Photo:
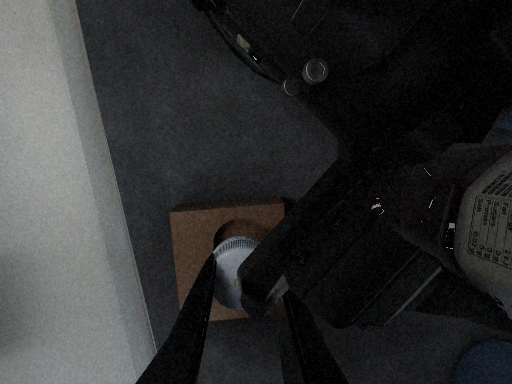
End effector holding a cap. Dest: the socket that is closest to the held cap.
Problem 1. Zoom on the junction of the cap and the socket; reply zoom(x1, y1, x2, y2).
zoom(180, 190, 310, 320)
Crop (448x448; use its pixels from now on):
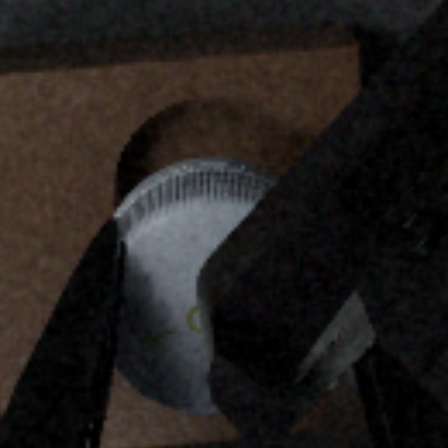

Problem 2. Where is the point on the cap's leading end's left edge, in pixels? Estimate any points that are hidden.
[103, 266]

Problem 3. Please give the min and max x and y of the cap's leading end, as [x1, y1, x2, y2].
[103, 156, 318, 358]

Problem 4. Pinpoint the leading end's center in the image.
[211, 259]

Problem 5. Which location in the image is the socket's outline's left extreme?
[113, 197]

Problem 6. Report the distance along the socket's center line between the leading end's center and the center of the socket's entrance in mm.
31.1 mm

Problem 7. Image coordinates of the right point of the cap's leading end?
[318, 252]

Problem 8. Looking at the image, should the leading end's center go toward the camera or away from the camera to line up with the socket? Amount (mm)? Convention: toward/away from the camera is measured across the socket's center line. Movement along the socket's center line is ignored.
Toward, 0.2 mm

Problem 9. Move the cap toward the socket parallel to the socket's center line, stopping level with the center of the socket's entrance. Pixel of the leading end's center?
[208, 192]

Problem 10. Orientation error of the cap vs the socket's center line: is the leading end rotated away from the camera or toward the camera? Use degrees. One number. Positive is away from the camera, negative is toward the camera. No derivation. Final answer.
-3.6

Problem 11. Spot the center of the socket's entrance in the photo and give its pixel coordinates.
[210, 191]

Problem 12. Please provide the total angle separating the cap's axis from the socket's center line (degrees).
3.6 degrees
